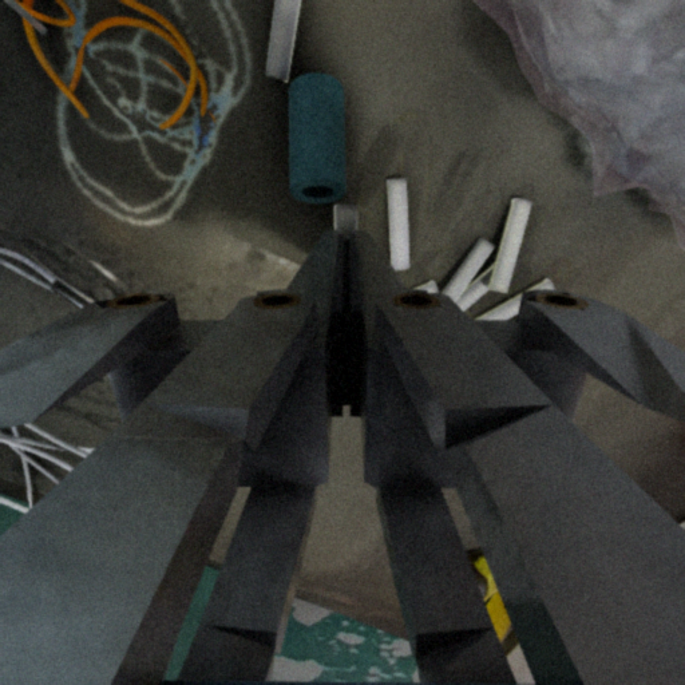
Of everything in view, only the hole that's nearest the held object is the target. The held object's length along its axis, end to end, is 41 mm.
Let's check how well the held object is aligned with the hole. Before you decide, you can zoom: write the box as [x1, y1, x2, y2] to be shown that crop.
[270, 160, 410, 300]
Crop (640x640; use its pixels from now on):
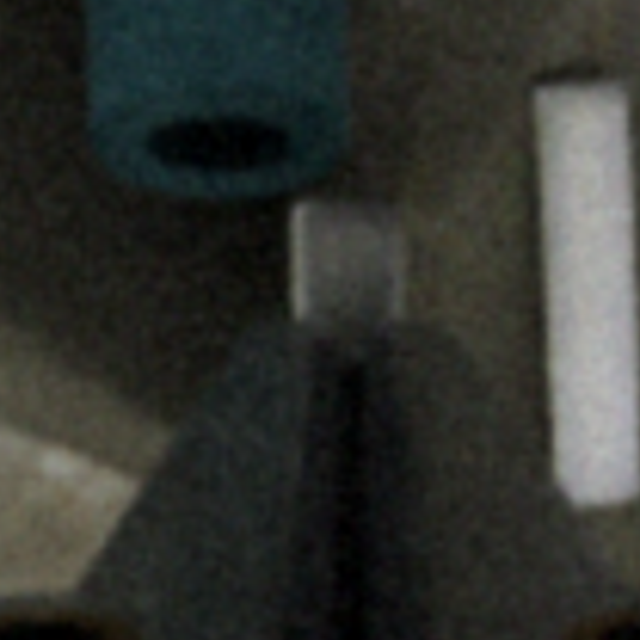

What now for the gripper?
Tilt the held object's tail end 20° towards the camera, pivoting on its leading end. Move the held object 9 mm left and 2 mm towards the camera. Then slide it straight in.
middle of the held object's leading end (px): (347, 201)
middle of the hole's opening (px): (220, 145)
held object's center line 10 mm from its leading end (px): (348, 345)
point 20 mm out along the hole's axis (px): (225, 422)
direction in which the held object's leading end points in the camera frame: [-0.01, -0.96, -0.28]
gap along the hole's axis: 4 mm
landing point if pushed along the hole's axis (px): (346, 153)
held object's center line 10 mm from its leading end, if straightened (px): (350, 337)
